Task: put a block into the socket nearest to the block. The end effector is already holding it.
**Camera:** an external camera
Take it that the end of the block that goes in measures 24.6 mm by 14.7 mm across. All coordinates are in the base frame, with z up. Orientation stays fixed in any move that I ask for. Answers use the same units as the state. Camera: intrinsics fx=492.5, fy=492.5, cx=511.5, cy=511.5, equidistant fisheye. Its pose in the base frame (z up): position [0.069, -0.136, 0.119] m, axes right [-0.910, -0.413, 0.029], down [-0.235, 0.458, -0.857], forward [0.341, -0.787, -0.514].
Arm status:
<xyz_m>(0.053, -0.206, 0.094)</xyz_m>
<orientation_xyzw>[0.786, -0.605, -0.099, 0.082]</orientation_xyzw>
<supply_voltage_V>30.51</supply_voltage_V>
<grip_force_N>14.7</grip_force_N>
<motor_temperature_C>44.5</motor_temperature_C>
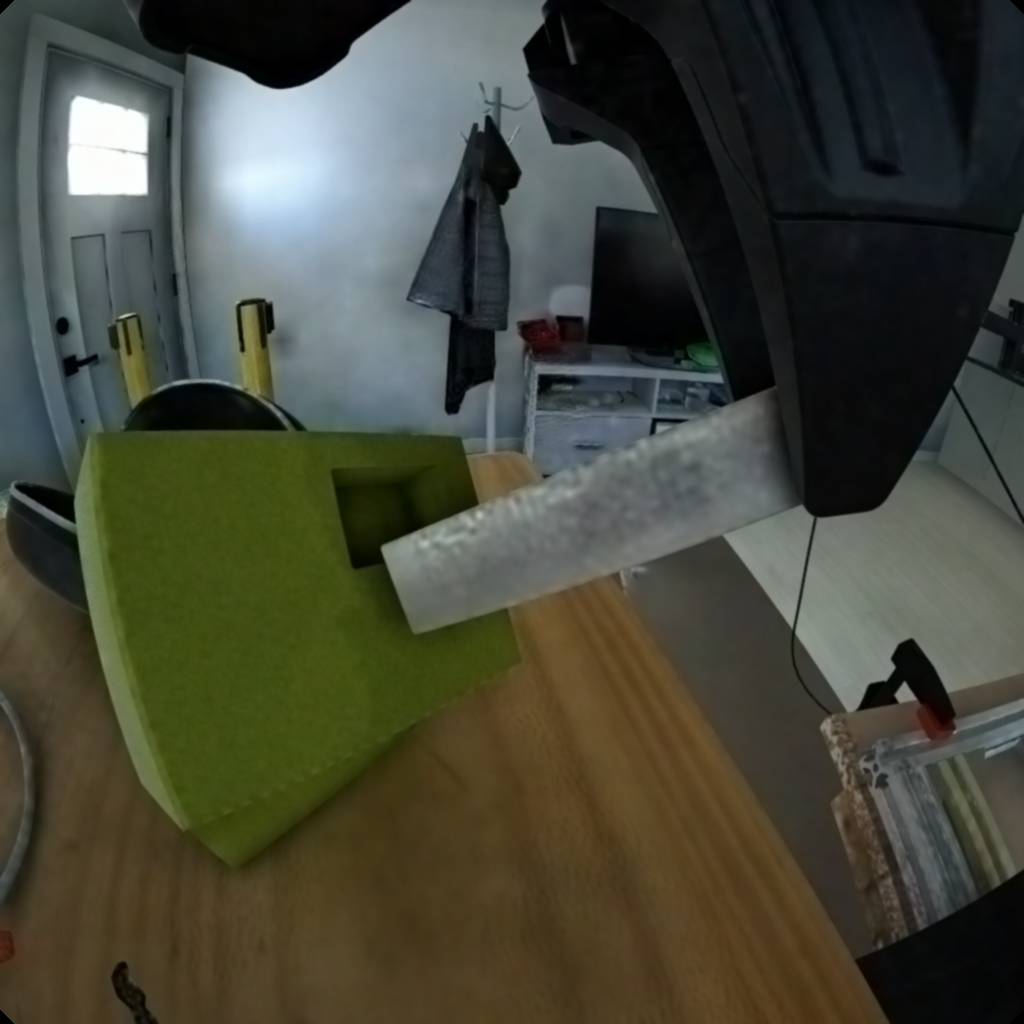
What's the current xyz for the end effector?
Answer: (0.053, -0.206, 0.094)
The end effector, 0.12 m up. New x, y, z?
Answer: (0.053, -0.206, 0.214)
